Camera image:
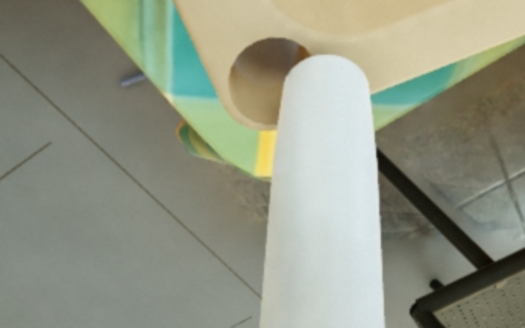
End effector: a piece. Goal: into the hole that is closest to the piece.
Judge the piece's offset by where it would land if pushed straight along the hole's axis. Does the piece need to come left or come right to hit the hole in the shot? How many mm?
Left, 8.4 mm
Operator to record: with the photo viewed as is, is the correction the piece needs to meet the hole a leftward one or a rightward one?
Leftward
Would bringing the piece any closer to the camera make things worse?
No
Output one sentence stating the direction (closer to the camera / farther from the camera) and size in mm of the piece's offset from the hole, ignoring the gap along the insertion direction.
The piece is 2.5 mm farther from the camera.
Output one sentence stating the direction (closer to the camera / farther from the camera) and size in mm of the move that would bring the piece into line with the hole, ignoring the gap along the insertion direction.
Move it 2.5 mm closer to the camera.
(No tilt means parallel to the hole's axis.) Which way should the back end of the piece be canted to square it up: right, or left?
It should be canted right.
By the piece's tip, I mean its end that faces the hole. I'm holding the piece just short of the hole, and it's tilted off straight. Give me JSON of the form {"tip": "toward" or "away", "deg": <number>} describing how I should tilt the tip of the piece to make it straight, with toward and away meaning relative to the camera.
{"tip": "away", "deg": 5.2}
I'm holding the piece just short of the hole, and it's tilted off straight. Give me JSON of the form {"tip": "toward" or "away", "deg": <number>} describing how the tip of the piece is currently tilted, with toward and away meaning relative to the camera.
{"tip": "toward", "deg": 5.2}
